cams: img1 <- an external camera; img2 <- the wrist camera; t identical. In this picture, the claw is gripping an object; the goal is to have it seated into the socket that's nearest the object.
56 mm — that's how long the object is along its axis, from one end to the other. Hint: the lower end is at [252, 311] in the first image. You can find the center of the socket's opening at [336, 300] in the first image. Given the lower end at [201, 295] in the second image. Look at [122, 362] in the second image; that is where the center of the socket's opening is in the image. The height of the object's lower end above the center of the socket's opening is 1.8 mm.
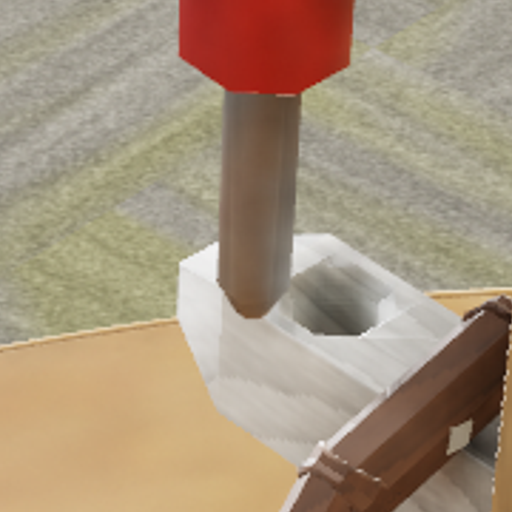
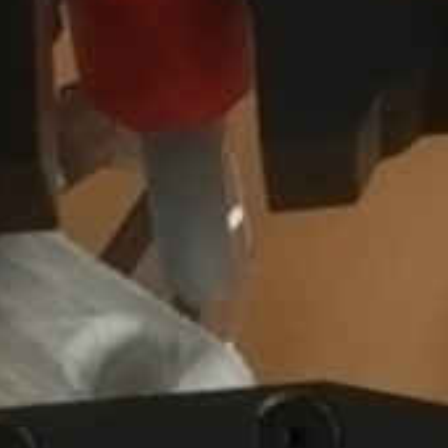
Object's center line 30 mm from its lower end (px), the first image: [266, 14]
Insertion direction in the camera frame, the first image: [-0.08, 0.78, 0.62]
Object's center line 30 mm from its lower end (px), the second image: [166, 40]
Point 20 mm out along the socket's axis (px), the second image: [93, 220]
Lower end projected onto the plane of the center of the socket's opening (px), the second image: [203, 307]
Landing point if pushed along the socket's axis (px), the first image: [251, 328]
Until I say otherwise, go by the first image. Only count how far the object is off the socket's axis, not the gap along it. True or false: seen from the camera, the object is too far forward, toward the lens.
True
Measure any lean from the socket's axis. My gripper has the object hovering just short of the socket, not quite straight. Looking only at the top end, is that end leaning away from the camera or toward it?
Toward the camera.
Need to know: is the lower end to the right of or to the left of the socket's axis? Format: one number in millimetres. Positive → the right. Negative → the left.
-6.9
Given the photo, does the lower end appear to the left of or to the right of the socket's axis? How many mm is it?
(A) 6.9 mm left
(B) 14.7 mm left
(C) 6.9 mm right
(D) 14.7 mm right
A
